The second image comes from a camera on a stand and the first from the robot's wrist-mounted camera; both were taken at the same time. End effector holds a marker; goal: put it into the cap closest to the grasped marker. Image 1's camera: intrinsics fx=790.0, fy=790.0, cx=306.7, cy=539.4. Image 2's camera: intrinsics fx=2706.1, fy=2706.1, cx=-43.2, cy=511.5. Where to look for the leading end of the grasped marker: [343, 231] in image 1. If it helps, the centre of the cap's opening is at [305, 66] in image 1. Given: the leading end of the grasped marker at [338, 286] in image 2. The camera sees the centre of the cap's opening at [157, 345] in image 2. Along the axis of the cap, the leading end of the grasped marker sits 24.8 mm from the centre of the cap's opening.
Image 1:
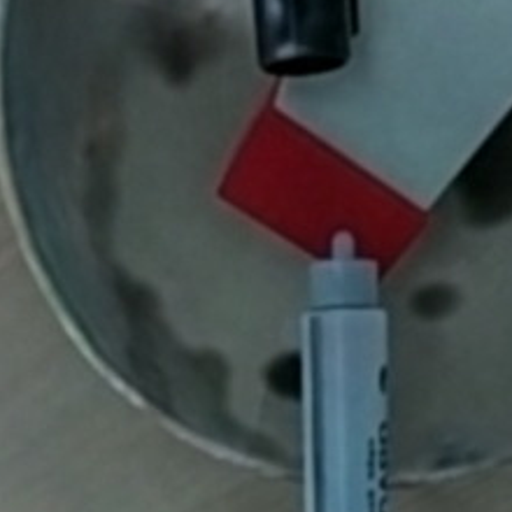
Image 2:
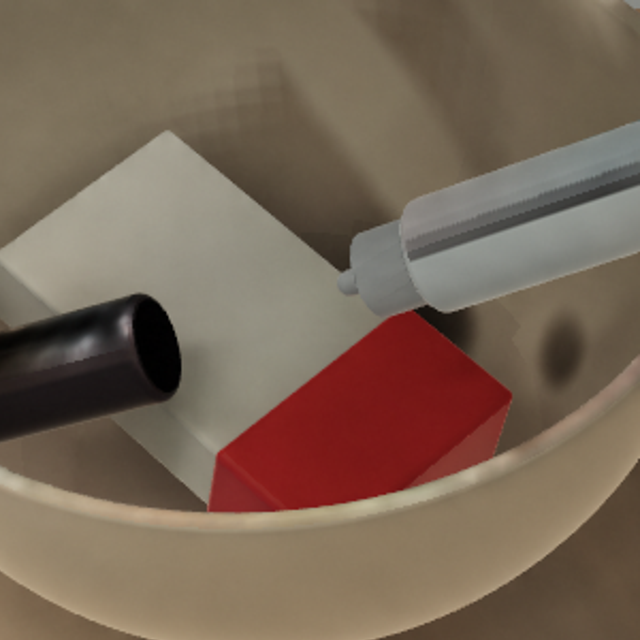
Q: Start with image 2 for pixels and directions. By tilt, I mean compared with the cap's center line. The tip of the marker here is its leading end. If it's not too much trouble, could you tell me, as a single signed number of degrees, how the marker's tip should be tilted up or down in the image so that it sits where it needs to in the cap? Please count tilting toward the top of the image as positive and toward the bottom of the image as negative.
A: +3.2°
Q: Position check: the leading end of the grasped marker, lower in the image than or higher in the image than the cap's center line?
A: Higher
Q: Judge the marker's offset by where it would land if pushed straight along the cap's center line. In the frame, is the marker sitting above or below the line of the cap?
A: Above
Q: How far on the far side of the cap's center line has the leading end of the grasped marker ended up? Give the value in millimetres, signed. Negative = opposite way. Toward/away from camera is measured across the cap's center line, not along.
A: 4.5
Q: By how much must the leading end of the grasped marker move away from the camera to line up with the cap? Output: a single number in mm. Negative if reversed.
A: -4.5
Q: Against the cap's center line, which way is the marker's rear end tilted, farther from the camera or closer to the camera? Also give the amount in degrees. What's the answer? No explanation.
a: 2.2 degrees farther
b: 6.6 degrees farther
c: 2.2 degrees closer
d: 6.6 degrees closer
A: d
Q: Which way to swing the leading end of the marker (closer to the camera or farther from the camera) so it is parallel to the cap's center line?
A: Closer
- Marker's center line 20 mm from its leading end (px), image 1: [344, 352]
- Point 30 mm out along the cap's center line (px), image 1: [320, 266]
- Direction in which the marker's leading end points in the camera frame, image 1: [-0.02, -0.98, -0.22]
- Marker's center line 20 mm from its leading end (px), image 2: [476, 240]
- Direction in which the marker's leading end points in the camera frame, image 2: [-0.77, 0.24, 0.59]
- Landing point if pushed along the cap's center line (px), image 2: [168, 332]
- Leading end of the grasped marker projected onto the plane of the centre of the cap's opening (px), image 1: [332, 66]
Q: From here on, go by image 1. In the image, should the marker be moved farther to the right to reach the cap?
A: No
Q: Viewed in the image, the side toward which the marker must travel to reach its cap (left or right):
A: Left
